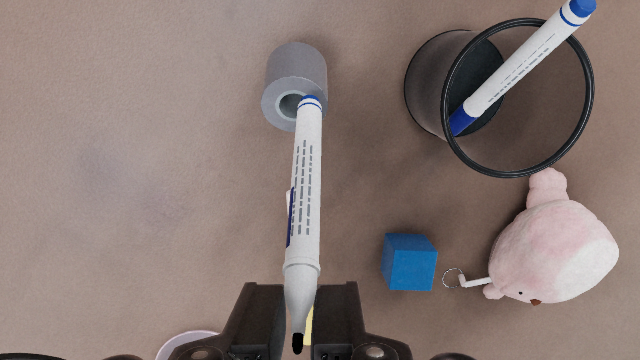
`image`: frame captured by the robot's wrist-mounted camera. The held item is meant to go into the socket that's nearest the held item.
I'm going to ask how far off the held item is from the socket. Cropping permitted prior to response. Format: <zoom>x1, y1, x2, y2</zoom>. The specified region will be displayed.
<zoom>250, 30, 380, 160</zoom>
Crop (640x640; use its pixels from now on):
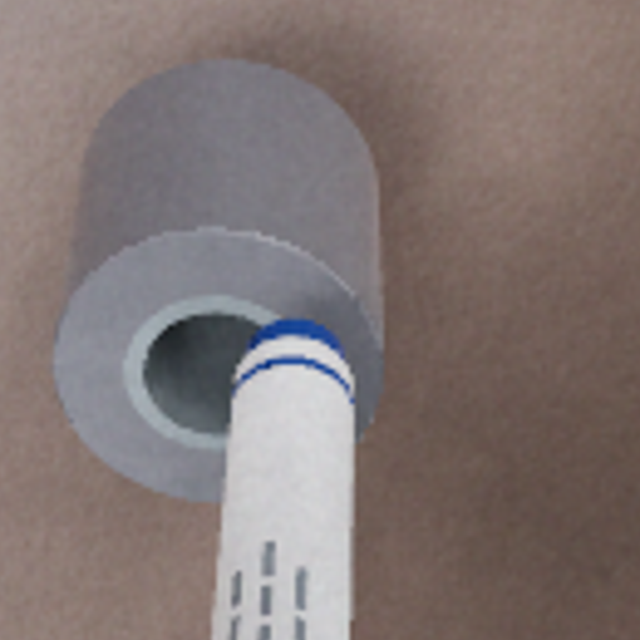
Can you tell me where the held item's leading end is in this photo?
(295, 356)
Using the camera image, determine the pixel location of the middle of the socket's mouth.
(217, 375)
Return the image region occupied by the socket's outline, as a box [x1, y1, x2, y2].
[143, 312, 292, 435]
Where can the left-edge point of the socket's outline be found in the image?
(142, 372)
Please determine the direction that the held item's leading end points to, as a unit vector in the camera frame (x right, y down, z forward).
[0.02, -0.74, 0.67]
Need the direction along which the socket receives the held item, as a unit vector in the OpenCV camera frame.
[0.00, -0.71, 0.71]
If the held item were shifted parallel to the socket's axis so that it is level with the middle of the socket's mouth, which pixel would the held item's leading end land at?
(296, 302)
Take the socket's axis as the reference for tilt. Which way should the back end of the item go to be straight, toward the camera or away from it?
Toward the camera, by 3°.
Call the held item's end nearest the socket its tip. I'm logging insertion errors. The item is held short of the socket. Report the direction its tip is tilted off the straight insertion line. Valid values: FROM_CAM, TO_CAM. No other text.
TO_CAM
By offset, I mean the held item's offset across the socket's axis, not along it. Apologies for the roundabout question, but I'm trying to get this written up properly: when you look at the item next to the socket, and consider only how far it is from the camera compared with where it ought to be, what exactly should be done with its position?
Move it farther from the camera
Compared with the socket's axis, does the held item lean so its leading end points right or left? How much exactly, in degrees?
1 deg right
